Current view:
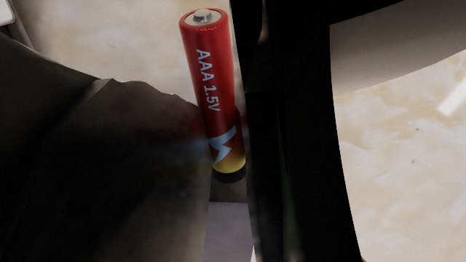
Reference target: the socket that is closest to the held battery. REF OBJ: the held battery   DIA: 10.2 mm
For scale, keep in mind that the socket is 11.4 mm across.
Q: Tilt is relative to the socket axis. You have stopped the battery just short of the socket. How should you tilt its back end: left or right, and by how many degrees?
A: Right, 8.3°

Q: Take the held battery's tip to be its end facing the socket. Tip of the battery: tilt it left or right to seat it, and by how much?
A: Left by 8.3°

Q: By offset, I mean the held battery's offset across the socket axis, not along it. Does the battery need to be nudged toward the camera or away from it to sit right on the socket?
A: Away from it

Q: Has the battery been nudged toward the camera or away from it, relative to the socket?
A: Toward it

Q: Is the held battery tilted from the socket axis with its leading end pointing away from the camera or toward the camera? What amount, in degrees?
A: 1.9° toward

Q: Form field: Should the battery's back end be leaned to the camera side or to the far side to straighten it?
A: The back end should be leaned 1.9° to the camera side.
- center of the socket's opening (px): (228, 168)
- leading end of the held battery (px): (228, 160)
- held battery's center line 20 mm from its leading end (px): (219, 107)
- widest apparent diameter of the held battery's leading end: 35 px
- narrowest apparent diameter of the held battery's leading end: 26 px
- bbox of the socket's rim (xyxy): [209, 153, 246, 183]
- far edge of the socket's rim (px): (228, 153)
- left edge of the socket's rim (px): (209, 167)
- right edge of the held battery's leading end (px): (246, 159)
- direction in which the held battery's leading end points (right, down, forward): [0.11, 0.72, 0.68]
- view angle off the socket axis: 38.1°
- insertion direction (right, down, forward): [-0.03, 0.70, 0.71]
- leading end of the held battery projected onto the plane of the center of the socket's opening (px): (228, 172)
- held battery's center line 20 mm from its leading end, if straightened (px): (230, 108)
